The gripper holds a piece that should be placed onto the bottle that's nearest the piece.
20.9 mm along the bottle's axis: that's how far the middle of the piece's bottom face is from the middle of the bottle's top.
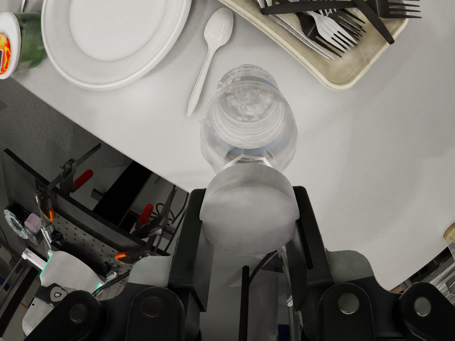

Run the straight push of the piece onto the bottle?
Not yet. Move the piece 5.3 mm to the far side. Then guide it straight on.
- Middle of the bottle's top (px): (249, 179)
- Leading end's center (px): (249, 200)
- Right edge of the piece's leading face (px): (294, 200)
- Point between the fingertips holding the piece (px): (249, 208)
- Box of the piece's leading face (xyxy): [205, 161, 294, 231]
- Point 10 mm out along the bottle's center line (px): (249, 193)
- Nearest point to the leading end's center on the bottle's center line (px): (249, 212)
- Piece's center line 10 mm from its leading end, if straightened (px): (249, 221)
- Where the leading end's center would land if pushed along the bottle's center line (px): (249, 168)
